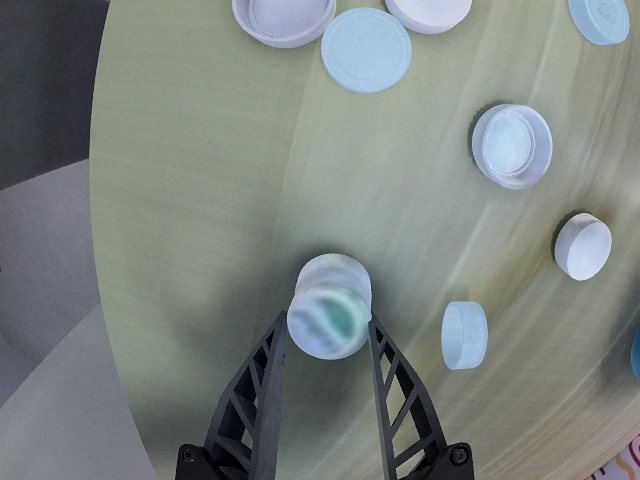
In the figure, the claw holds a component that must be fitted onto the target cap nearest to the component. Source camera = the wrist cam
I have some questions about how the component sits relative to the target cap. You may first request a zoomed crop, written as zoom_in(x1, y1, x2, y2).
zoom_in(260, 230, 400, 370)
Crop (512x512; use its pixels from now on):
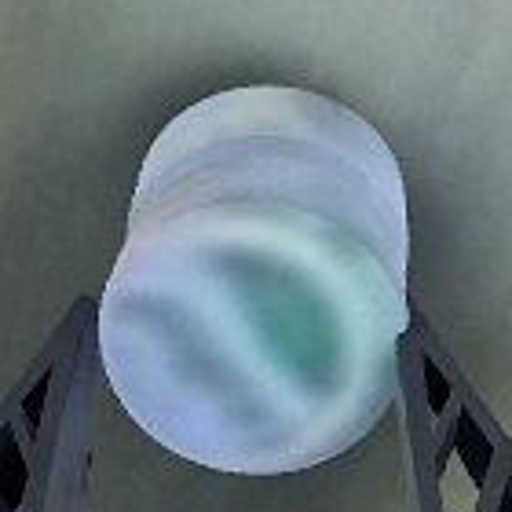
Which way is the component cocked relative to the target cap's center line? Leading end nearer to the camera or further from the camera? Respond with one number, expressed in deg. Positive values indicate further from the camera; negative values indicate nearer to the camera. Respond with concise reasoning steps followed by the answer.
If it were straight, the component would be seen about 36° from end-on
It's seen about 24° from end-on
Its tail end leans 36 - 24 = 12° nearer to the camera, so its leading end points further from the camera
Answer: 12
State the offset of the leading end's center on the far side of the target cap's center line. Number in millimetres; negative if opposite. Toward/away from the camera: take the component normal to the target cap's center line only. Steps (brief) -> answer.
Leading end at [261, 289], target cap at [265, 259]
Gap along the axis ≈ 6.5 mm
Pushed straight on, it lands at [264, 257]
Its miss has a component of 2.1 px nearer to the camera
Scale that way ≈ 6.84 px/mm
Offset = 2.1 / 6.84 = 0.3 mm
Answer: -0.3
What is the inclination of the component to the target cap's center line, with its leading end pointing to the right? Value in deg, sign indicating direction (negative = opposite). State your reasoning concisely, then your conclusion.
Leading end at [261, 289]
10 mm back along its center line: [255, 327]
If it were straight, that would be at [256, 344]
The difference has a component of 2.7 px to the left
At about 9.36 px/mm, that's 2.7 / 9.36 = 0.3 mm
Its tail end leans asin(0.3 / 10) = 2° that way, so its leading end points to the right
Answer: 2
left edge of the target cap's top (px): [124, 245]
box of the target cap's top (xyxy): [126, 136, 405, 367]
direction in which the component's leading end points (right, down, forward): [0.10, -0.20, 0.97]
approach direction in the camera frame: [0.09, -0.40, 0.91]
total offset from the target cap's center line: 0.3 mm
